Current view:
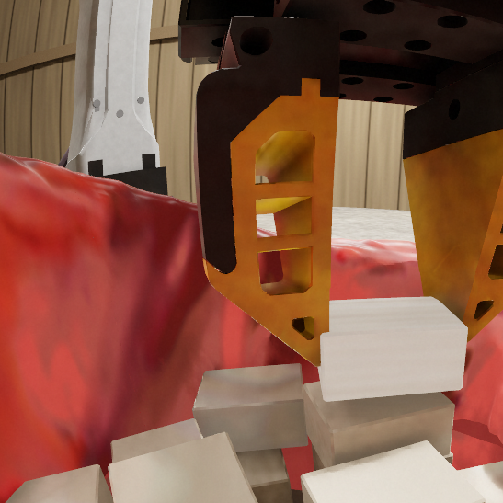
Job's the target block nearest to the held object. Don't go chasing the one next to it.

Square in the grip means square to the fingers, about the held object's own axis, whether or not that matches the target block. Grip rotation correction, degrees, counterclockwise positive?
+12°
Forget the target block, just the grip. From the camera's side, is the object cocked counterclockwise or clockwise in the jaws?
clockwise
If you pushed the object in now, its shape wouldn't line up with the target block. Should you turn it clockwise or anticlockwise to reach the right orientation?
Turn it anticlockwise.
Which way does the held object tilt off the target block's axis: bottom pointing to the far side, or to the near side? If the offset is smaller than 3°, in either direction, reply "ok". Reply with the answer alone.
ok
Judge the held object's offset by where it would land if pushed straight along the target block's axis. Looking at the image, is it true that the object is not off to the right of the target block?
No
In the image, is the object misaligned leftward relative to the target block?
No
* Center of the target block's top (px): (376, 393)
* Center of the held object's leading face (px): (384, 373)
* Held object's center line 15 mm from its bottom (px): (385, 321)
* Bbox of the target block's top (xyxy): [301, 363, 457, 432]
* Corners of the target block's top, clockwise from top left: (301, 383), (411, 363), (457, 403), (330, 432)
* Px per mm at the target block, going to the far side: 1.8
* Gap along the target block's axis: 5.9 mm
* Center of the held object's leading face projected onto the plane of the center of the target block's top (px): (384, 392)
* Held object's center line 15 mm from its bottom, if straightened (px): (386, 321)
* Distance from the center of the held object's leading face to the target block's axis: 2.2 mm
